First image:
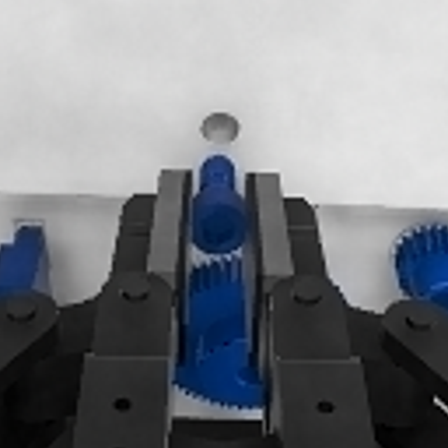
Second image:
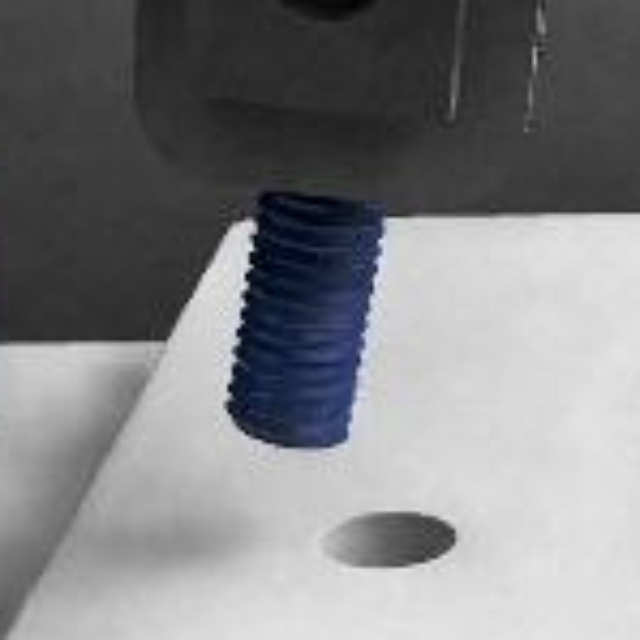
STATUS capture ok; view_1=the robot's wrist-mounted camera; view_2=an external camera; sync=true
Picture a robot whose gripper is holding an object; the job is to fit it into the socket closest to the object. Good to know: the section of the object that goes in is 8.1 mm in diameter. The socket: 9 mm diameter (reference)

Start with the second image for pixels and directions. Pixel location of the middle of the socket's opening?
(386, 537)
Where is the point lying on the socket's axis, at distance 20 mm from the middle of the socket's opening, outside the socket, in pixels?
(370, 248)
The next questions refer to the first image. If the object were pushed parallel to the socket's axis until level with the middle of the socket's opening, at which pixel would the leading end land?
(218, 149)
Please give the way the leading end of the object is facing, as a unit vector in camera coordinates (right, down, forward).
[-0.05, -0.47, 0.88]
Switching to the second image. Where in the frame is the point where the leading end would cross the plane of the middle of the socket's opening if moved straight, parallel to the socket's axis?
(295, 537)
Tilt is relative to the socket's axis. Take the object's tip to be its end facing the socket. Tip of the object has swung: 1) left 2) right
1
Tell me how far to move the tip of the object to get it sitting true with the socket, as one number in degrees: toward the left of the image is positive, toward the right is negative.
-12.5°
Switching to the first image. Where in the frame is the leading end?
(218, 170)
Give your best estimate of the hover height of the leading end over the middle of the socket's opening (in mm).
8
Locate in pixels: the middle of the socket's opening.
(220, 129)
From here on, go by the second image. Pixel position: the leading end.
(286, 423)
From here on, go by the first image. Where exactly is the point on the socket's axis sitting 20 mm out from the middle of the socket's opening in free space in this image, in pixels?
(218, 182)
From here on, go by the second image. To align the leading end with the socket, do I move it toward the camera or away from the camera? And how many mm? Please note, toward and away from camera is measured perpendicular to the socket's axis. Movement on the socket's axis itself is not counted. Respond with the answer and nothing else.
1 mm toward
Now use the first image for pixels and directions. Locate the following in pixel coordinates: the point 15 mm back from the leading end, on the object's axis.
(217, 200)
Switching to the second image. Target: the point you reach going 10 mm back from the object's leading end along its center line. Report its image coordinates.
(310, 281)
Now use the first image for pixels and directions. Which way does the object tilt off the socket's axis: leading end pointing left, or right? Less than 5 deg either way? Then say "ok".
ok
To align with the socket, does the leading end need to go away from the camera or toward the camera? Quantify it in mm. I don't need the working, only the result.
6 mm toward
